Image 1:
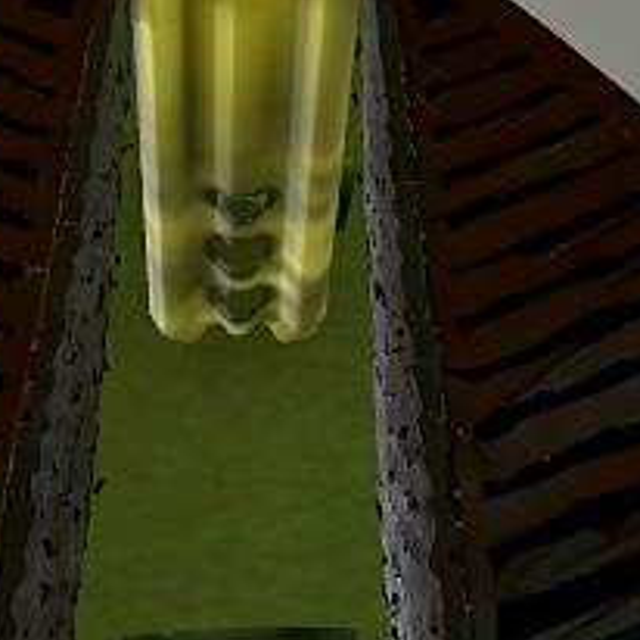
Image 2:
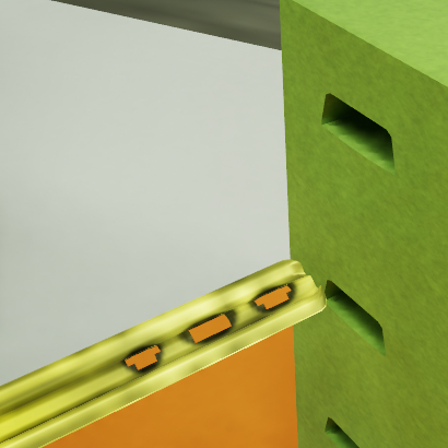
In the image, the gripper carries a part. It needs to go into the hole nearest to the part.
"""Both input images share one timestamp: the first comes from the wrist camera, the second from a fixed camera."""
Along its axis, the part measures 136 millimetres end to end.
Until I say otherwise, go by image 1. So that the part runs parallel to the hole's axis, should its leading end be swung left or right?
Right
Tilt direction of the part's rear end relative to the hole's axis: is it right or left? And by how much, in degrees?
5° right
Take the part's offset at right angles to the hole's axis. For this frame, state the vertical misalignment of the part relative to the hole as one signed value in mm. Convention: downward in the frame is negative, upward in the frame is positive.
-12.5 mm
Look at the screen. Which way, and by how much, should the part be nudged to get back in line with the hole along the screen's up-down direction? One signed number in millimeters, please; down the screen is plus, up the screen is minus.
-12.5 mm
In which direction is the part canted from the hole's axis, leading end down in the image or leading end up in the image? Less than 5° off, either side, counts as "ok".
Down
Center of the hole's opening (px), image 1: [247, 197]
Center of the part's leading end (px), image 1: [238, 330]
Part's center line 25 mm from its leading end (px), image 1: [240, 222]
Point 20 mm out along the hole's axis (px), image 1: [226, 134]
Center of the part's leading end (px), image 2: [311, 278]
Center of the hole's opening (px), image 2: [353, 315]
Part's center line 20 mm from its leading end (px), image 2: [196, 331]
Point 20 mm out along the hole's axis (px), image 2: [255, 363]
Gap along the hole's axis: 8.7 mm
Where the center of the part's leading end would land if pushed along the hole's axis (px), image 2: [353, 258]
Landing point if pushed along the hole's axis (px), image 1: [247, 352]
